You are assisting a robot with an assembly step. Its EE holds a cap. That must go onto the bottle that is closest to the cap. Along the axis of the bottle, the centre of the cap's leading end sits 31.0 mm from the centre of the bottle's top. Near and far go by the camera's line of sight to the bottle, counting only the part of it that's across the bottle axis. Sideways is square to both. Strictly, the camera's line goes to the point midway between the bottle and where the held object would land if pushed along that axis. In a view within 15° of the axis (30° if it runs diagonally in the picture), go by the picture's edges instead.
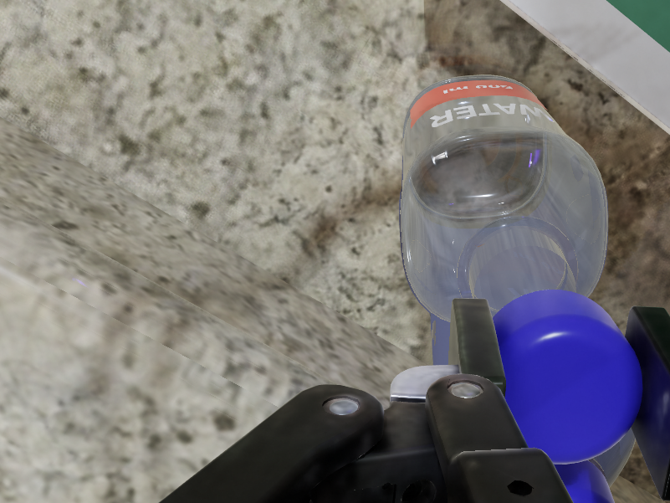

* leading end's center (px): [549, 359]
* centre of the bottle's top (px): [524, 294]
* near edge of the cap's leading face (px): [526, 293]
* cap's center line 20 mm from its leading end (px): [566, 398]
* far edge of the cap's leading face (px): [571, 422]
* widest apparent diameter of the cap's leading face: 147 px
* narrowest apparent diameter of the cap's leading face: 136 px
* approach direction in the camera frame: [-0.01, -0.35, 0.94]
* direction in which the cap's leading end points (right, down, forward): [-0.01, -0.25, 0.97]
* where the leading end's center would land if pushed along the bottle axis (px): [529, 300]
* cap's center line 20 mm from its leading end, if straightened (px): [566, 408]
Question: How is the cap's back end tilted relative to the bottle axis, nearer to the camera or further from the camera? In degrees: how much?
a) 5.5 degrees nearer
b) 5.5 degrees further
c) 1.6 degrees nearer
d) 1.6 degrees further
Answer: a
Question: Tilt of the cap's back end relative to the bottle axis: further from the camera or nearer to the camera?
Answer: nearer
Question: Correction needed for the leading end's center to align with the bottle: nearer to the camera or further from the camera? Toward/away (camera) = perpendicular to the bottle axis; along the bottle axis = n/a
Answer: nearer
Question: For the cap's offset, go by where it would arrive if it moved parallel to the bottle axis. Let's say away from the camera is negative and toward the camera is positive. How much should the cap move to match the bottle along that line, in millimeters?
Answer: +1.9 mm
